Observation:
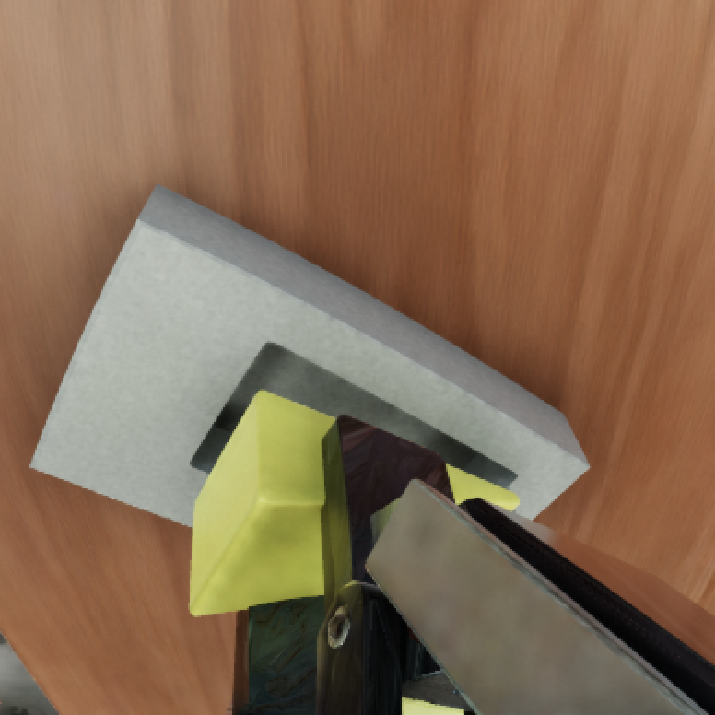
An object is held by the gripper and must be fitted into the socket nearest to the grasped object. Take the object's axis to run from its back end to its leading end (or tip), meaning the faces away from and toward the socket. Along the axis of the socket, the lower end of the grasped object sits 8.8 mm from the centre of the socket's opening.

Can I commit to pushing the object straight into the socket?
Not yet. Roll the object 3 degrees clockwise, as seen from its back end. Then guide it straight in.
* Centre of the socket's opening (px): [361, 467]
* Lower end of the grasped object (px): [363, 494]
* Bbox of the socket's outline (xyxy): [187, 340, 522, 560]
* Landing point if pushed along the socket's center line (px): [359, 464]
